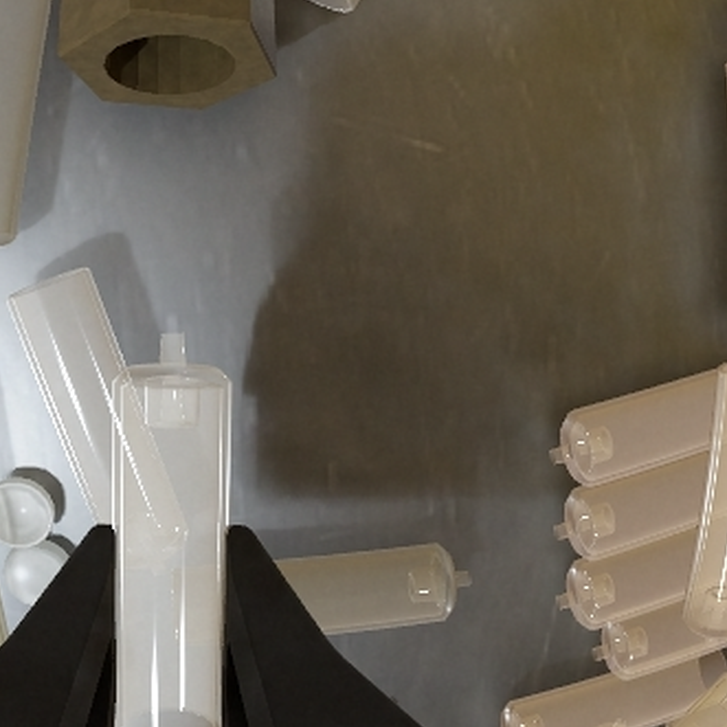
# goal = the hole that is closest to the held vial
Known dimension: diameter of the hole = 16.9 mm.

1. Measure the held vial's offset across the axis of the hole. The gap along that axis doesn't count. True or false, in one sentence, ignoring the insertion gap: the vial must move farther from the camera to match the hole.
False, it must not move farther from the camera.

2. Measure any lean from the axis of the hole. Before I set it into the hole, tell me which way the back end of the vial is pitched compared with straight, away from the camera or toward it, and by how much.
Away from the camera by 14.1°
